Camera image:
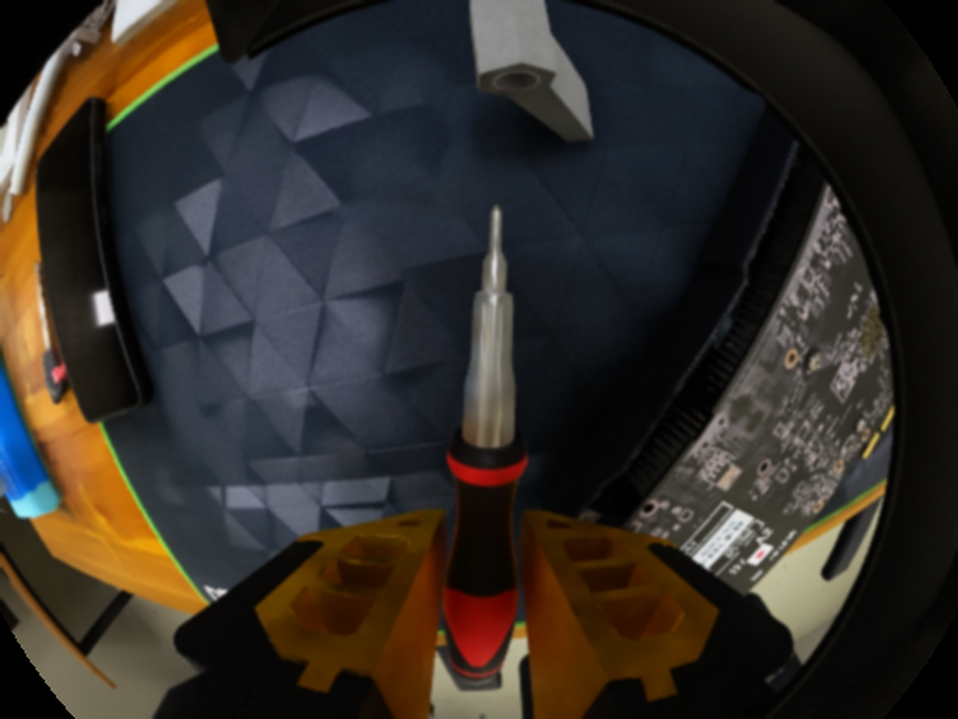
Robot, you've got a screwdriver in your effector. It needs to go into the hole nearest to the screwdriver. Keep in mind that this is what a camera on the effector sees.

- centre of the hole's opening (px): (516, 81)
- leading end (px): (496, 204)
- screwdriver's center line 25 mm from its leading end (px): (491, 349)
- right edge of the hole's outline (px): (537, 80)
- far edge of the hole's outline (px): (516, 89)
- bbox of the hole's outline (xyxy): [495, 72, 537, 89]
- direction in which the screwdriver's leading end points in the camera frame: [0.03, -0.96, -0.27]
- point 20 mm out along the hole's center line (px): (527, 176)
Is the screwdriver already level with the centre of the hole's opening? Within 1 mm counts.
no
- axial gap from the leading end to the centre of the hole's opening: 26 mm
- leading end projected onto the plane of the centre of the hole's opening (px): (482, 68)
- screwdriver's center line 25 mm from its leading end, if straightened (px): (508, 348)
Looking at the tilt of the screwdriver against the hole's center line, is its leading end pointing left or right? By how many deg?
7 deg right
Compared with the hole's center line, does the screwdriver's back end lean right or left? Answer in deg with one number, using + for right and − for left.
-7
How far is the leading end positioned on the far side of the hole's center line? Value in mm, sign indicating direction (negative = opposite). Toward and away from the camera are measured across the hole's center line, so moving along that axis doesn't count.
-7
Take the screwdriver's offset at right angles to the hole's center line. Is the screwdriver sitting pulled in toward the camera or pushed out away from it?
Pulled in toward the camera, 7 mm.
